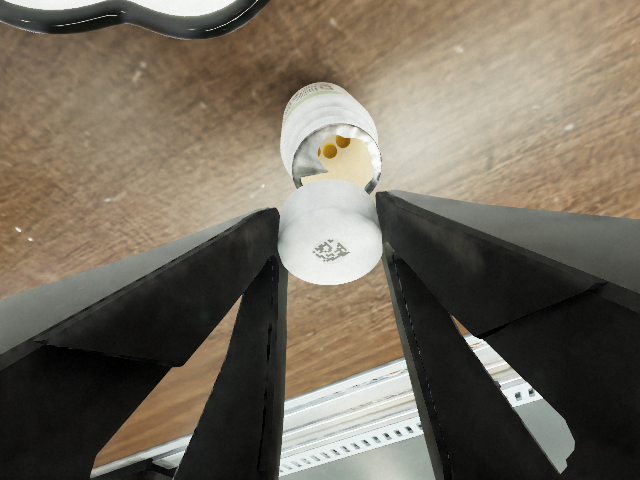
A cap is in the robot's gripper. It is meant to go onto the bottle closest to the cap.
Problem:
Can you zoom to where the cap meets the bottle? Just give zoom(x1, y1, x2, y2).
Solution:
zoom(260, 80, 500, 320)
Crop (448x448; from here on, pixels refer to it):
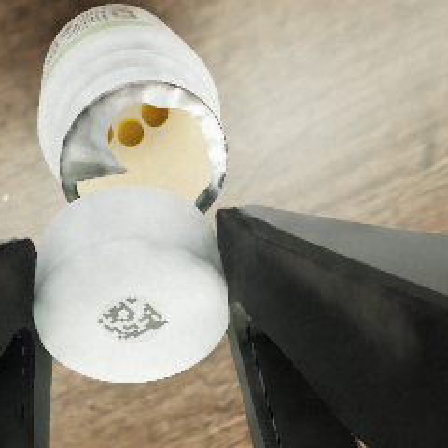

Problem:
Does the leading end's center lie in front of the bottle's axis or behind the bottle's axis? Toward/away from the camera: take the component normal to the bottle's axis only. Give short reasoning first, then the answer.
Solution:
Leading end at [128, 263], bottle at [144, 170]
Gap along the axis ≈ 2.3 mm
Pushed straight on, it lands at [126, 255]
Its miss has a component of 76.8 px away from the viewer
Scale that way ≈ 6.45 px/mm
Offset = 76.8 / 6.45 = 11.9 mm
Answer: Behind

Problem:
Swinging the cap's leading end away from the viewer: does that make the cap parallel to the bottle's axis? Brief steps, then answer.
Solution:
If it were straight, the cap would be seen about 32° from end-on
It's seen about 38° from end-on
Its back end leans 38 - 32 = 6° away from the viewer, so its leading end points toward the viewer
Answer: Yes
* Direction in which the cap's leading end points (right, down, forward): [-0.02, -0.66, 0.75]
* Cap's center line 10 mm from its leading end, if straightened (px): [136, 303]
